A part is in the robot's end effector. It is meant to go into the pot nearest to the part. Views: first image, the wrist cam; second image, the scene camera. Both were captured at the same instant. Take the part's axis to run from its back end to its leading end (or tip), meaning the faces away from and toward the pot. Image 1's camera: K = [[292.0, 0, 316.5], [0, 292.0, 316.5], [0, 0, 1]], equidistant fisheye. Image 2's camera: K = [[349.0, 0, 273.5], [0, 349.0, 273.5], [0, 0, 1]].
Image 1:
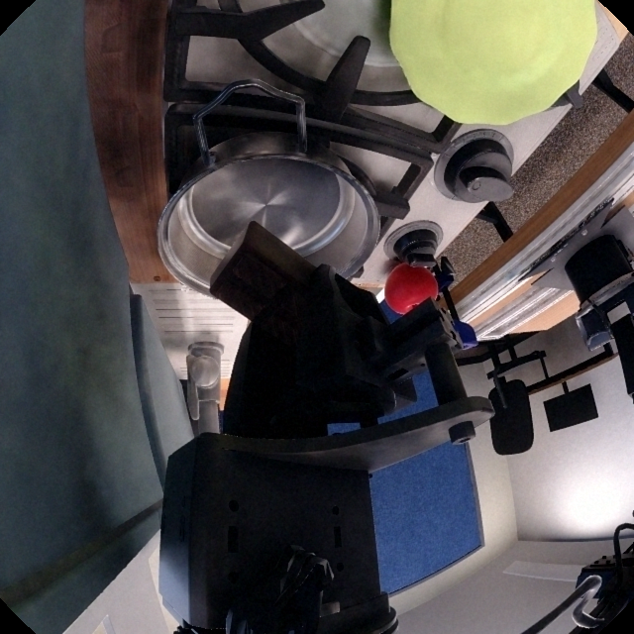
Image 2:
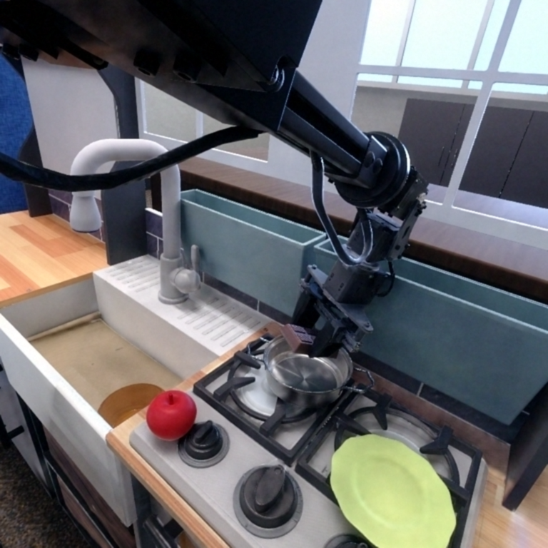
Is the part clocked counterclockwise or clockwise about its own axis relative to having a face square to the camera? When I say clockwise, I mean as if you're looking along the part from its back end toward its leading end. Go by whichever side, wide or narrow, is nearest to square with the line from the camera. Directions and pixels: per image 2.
Clockwise
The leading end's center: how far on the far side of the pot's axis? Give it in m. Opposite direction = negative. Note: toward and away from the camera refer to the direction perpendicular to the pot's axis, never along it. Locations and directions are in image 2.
-0.010
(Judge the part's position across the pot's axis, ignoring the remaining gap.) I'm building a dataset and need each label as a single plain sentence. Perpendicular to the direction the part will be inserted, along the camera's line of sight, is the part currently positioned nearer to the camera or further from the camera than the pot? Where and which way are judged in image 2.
It is positioned nearer to the camera.
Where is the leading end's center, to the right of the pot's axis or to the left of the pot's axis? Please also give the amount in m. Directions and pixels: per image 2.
0.002 m left
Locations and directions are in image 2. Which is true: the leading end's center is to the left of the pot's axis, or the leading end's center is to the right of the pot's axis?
Left
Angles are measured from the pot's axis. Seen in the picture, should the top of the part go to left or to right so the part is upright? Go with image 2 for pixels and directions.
left
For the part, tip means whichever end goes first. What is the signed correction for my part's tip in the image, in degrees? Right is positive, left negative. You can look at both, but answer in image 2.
26°
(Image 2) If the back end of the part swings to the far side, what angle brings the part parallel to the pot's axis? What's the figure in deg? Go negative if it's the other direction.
-12
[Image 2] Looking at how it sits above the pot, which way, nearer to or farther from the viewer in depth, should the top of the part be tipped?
Toward the viewer
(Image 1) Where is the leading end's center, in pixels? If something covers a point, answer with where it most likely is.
(300, 301)
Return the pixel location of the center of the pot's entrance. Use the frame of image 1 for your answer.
(269, 250)
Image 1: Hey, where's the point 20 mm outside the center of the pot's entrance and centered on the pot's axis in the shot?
(273, 288)
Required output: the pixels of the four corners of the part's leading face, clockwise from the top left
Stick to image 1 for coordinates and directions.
(253, 217), (390, 325), (335, 362), (209, 277)
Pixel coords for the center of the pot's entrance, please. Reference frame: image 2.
(307, 358)
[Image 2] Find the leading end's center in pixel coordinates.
(308, 344)
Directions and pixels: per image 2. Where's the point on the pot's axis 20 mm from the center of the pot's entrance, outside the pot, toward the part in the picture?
(310, 344)
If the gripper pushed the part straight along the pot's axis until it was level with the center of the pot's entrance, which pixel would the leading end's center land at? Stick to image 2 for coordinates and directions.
(304, 364)
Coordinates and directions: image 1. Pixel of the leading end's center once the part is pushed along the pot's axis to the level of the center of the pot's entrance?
(292, 248)
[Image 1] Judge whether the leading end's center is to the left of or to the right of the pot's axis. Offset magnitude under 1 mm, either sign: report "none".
Right
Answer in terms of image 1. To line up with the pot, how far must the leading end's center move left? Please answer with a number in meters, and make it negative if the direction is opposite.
0.010
